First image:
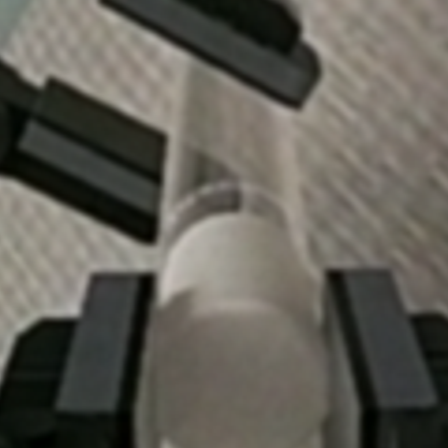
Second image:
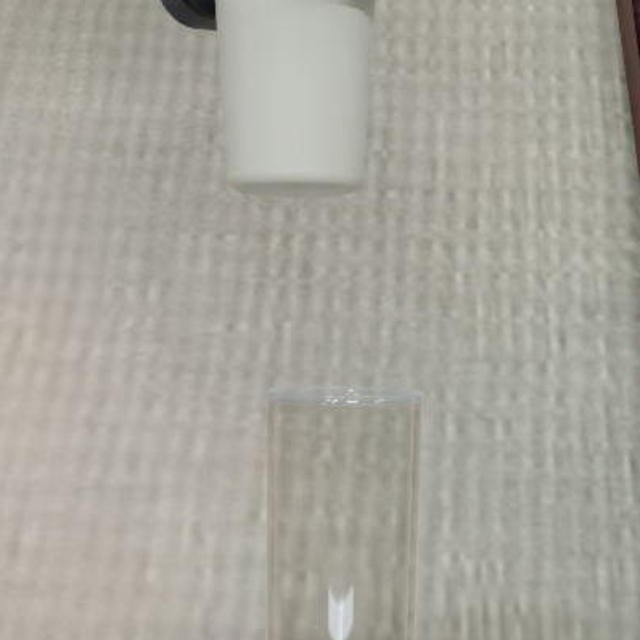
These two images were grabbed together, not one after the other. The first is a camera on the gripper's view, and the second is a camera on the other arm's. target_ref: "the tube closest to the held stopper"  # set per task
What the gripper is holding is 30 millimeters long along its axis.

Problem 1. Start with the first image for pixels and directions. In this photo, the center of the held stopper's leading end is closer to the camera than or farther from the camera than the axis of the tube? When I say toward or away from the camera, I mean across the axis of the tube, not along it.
closer
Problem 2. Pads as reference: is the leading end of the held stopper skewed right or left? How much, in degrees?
0°
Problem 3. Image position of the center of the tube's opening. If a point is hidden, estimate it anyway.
(232, 253)
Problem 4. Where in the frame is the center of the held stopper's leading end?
(234, 274)
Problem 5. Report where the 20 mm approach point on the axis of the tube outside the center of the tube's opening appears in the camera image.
(233, 316)
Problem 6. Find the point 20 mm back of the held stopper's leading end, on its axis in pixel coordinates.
(237, 347)
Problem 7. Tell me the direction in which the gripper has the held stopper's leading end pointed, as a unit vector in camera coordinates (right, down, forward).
[0.01, -0.39, 0.92]
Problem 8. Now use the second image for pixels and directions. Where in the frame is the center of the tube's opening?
(344, 390)
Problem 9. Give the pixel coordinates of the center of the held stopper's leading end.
(295, 191)
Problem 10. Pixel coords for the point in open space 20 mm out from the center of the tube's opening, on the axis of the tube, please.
(347, 227)
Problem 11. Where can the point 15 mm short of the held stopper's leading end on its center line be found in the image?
(295, 55)
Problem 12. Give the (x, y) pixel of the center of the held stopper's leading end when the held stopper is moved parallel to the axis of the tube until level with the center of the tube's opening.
(293, 391)
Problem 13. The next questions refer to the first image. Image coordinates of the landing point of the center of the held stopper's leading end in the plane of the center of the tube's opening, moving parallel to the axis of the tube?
(233, 202)
